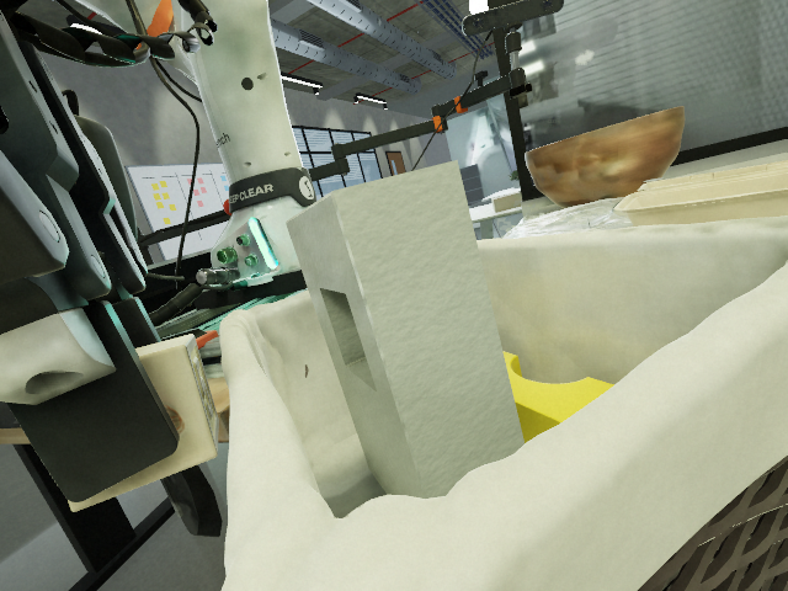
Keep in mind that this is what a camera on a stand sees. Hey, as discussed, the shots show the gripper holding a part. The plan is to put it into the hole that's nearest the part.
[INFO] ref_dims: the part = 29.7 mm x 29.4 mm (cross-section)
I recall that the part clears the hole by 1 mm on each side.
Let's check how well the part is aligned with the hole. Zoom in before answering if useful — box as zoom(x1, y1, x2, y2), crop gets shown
zoom(90, 160, 470, 540)
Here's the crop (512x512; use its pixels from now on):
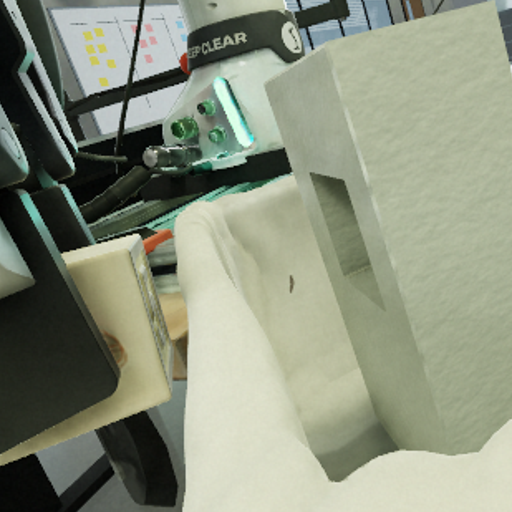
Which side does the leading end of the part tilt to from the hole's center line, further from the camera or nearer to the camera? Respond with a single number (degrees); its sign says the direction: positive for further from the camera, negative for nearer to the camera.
+1.8
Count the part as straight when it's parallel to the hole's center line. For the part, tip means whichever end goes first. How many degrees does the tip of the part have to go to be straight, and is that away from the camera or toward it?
1.8°, toward the camera
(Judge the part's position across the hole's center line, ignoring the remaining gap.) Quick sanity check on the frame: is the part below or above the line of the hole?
Above
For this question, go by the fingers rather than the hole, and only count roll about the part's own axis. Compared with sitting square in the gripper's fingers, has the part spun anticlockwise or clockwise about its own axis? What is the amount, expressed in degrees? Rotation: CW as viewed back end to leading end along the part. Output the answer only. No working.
Anticlockwise, 1.9 deg
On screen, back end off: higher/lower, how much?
Higher, 4.9°
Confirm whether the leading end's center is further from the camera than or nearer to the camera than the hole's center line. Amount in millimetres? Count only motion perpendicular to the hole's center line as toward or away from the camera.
Nearer, 2.4 mm
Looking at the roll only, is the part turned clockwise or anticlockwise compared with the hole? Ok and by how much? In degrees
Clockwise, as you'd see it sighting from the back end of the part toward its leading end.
Anticlockwise, 4.1 deg
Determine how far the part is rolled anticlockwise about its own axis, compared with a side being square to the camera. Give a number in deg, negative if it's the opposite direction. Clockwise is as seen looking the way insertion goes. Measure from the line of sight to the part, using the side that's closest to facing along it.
-11.5
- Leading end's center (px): [154, 307]
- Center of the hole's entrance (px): [344, 236]
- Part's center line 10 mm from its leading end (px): [101, 324]
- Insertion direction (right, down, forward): [0.87, -0.33, 0.37]
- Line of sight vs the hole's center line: 77.1 deg
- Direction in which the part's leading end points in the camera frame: [0.88, -0.25, 0.40]
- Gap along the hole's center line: 43.4 mm
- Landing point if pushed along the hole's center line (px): [344, 230]
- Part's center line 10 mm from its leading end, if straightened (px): [102, 328]
